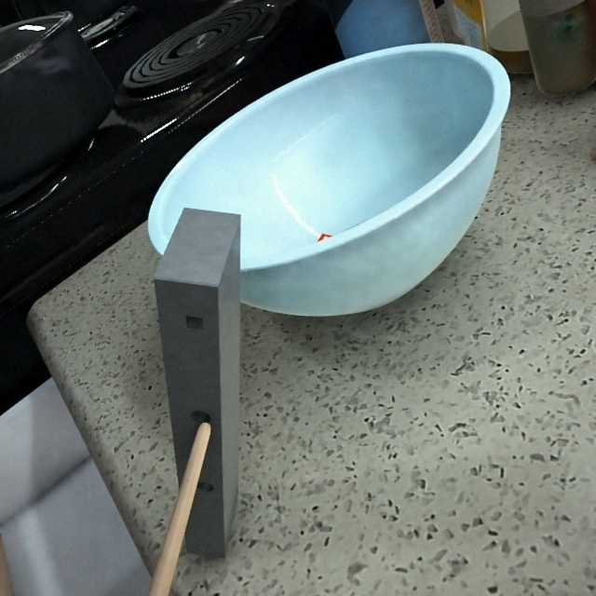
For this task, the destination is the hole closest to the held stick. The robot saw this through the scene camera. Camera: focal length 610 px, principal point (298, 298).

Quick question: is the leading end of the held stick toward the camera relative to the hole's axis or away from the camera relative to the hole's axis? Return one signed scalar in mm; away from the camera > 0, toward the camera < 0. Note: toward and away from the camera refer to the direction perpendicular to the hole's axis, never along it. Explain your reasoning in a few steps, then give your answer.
Leading end at (206, 423), hole at (200, 417)
Gap along the axis ≈ 4.7 mm
Pushed straight in, it lands at (210, 410)
Its miss has a component of 9.3 px toward the camera
Scale that way ≈ 1.98 px/mm
Offset = 9.3 / 1.98 = 4.7 mm
Answer: -4.7

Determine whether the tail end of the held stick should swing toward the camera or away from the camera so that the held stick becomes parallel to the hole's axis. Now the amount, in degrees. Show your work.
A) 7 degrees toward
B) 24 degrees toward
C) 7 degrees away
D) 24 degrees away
If it were straight, the held stick would be seen about 56° from end-on
It's seen about 80° from end-on
Its tail end leans 80 - 56 = 24° away from the camera, so its leading end points toward the camera
Answer: B

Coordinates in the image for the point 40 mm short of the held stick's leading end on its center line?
(164, 572)

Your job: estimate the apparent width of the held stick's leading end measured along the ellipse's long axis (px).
12 px

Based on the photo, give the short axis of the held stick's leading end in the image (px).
2 px

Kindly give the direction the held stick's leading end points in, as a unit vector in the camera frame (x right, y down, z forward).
[0.22, -0.89, 0.40]
